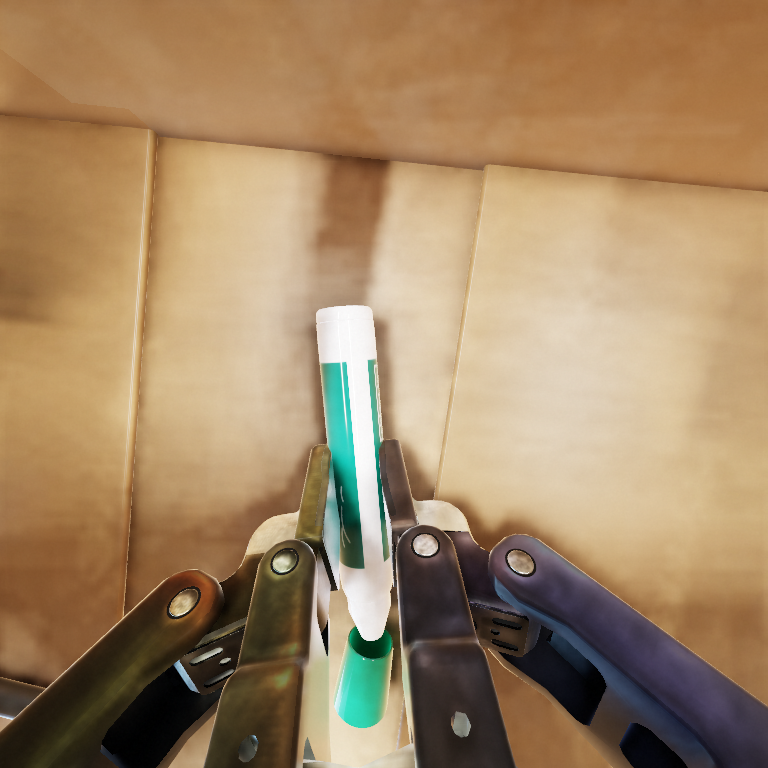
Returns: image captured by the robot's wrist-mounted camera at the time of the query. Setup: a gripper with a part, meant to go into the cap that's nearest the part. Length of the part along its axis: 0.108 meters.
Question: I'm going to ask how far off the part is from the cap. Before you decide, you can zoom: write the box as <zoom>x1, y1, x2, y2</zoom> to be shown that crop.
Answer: <zoom>260, 480, 490, 710</zoom>
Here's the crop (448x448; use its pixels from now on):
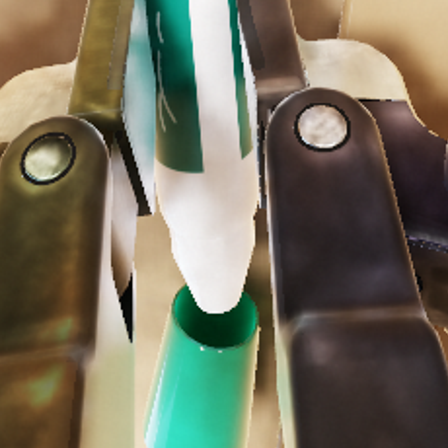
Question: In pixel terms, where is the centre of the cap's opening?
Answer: (215, 311)
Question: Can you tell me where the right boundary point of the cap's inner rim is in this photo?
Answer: (256, 321)
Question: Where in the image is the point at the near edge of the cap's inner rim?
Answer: (209, 347)
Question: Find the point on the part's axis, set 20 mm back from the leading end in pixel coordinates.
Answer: (208, 187)
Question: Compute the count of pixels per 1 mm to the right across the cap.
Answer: 5.6
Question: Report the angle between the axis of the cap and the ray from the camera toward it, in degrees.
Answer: 49
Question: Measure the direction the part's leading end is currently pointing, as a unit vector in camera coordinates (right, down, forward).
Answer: [0.08, 0.99, 0.10]
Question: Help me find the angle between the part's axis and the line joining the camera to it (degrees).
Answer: 49
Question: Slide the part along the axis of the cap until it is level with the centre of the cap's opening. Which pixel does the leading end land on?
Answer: (213, 319)
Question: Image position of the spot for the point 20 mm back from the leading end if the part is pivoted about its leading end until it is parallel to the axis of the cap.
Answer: (236, 187)
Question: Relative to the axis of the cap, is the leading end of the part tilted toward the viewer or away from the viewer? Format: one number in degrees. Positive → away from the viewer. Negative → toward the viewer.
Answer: 2
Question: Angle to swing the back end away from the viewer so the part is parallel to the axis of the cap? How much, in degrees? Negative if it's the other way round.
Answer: 2
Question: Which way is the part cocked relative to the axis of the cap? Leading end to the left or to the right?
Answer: right
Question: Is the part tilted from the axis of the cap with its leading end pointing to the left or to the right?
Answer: right
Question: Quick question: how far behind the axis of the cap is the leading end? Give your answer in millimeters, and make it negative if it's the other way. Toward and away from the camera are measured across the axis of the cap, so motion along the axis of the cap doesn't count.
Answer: -1.7
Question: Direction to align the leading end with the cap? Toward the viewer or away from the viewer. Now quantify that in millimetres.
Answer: 1.7 mm away
